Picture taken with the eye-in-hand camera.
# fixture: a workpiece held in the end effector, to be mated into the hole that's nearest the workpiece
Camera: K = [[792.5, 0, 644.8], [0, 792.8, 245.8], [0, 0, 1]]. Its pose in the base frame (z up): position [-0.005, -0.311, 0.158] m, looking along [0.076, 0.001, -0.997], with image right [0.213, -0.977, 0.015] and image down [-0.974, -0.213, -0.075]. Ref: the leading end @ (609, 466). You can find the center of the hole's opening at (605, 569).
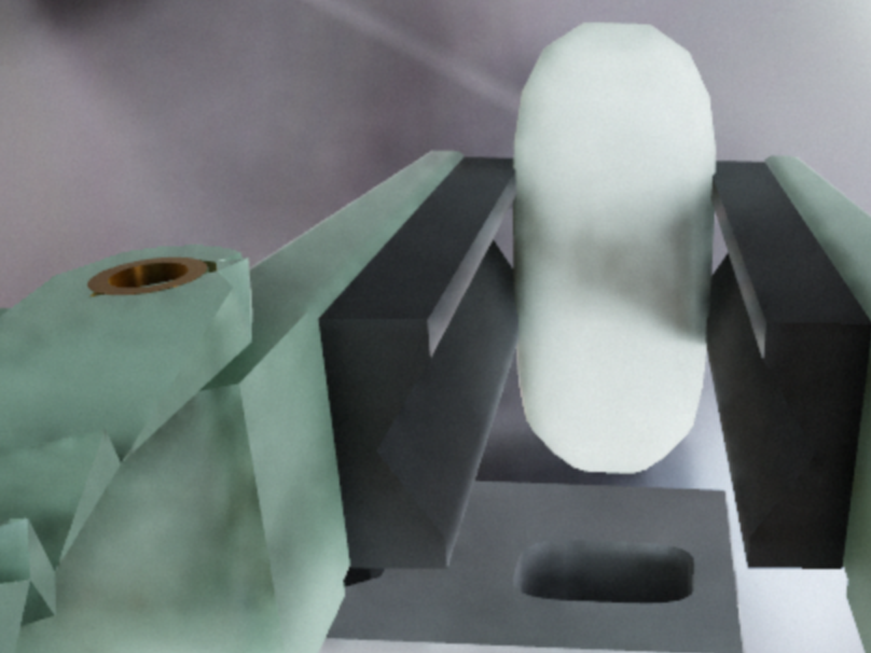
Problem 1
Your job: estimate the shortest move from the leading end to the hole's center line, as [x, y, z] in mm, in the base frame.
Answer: [0.5, 0.7, -1.7]
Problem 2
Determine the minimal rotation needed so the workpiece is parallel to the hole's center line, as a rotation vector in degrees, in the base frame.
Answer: [0, -2, 0]
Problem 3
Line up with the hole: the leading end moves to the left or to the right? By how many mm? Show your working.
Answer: Leading end at (609, 466), hole at (605, 569)
Gap along the axis ≈ 17.8 mm
Pushed straight in, it lands at (609, 578)
Its miss has a component of 3.6 px to the right
Scale that way ≈ 6.99 px/mm
Offset = 3.6 / 6.99 = 0.5 mm
=> 0.5 mm left
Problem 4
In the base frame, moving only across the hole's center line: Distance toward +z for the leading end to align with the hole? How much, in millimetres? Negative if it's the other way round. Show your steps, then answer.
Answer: Move to the right ≈ -0.5 mm, along [0.21, -0.98, -0.03]
Move further from the camera ≈ 1.8 mm, along [0.32, 0.10, -0.94]
z: -0.5 × -0.03 + 1.8 × -0.94 = -1.7 mm
=> -1.7
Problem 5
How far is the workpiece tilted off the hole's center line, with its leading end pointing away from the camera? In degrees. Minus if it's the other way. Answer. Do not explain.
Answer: -2
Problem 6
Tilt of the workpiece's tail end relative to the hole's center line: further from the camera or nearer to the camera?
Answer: Further
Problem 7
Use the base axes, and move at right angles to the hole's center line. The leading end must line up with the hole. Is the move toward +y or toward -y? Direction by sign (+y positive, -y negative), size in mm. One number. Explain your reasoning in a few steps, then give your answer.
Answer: Move to the right ≈ -0.5 mm, along [0.21, -0.98, -0.03]
Move further from the camera ≈ 1.8 mm, along [0.32, 0.10, -0.94]
y: -0.5 × -0.98 + 1.8 × 0.1 = 0.7 mm
=> 0.7
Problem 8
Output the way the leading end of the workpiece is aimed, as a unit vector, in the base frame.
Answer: [-0.93, -0.18, -0.31]
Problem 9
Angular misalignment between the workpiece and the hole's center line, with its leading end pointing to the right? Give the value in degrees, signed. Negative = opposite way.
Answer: 0
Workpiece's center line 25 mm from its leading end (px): (612, 290)
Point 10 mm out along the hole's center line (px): (605, 509)
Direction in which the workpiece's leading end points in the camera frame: [-0.03, 0.97, 0.23]
